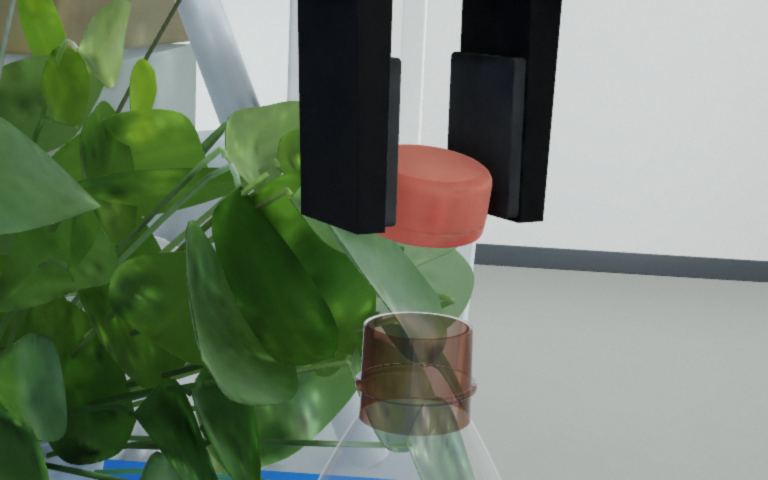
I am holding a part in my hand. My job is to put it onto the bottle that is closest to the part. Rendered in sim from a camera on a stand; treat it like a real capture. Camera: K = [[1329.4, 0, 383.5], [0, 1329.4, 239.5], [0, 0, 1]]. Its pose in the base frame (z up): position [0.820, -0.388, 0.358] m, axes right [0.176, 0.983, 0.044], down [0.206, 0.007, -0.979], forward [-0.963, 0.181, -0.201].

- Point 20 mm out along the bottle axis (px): (422, 240)
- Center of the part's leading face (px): (419, 223)
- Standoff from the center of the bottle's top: 23 mm
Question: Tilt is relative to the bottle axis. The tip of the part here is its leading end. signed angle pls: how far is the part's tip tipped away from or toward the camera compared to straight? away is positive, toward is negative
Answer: +10°
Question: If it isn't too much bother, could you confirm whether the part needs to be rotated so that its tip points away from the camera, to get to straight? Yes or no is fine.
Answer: No
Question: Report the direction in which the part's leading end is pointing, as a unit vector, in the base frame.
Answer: [-0.19, -0.06, -0.98]
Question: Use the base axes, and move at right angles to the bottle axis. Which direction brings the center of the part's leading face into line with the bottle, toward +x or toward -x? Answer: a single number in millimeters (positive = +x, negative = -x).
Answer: +5
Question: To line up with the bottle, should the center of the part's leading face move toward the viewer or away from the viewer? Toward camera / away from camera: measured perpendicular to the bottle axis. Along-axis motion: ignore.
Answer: Toward
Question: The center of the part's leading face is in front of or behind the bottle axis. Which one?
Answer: Behind
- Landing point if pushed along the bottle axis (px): (414, 319)
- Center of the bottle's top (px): (418, 325)
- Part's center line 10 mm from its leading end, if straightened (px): (421, 180)
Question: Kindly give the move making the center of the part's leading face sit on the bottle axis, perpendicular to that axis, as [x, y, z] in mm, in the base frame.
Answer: [4.8, -0.1, 0.0]
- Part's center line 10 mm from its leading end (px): (425, 183)
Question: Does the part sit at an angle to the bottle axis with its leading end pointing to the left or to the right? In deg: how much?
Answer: Left, 6 degrees
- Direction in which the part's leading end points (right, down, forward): [-0.13, 0.92, 0.37]
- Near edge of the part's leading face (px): (417, 247)
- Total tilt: 11 degrees
